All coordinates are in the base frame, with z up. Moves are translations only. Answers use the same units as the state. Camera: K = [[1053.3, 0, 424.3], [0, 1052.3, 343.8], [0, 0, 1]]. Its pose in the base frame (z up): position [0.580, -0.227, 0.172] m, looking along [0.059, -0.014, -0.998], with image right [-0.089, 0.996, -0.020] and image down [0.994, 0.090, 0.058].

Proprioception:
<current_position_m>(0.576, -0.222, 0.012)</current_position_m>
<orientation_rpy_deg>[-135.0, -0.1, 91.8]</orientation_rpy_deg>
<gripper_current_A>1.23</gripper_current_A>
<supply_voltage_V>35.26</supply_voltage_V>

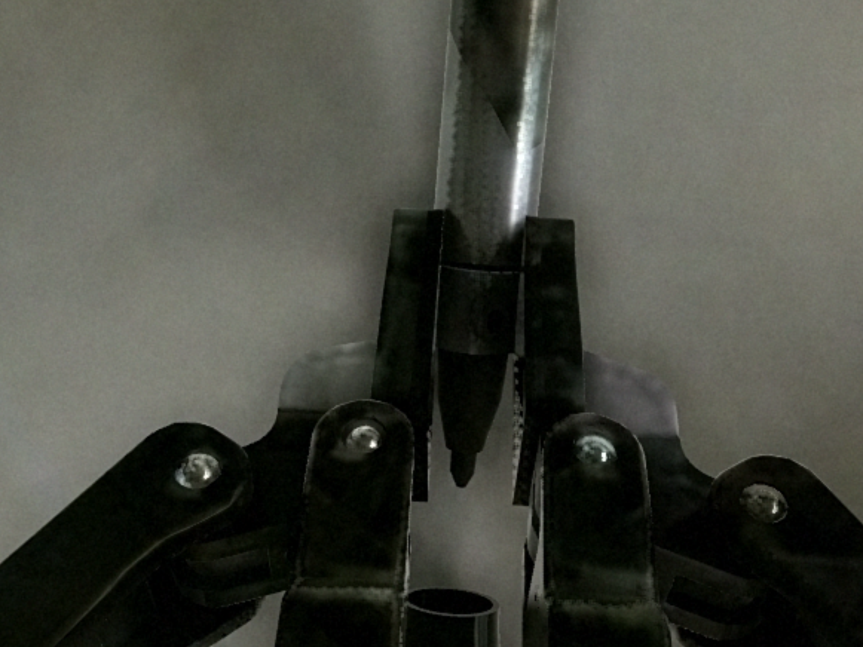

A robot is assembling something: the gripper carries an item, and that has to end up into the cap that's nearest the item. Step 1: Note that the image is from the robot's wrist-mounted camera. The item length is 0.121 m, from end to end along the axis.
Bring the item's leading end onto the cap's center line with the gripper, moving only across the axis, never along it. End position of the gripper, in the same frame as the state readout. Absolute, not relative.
(0.576, -0.222, 0.015)
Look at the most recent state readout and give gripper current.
1.23 A
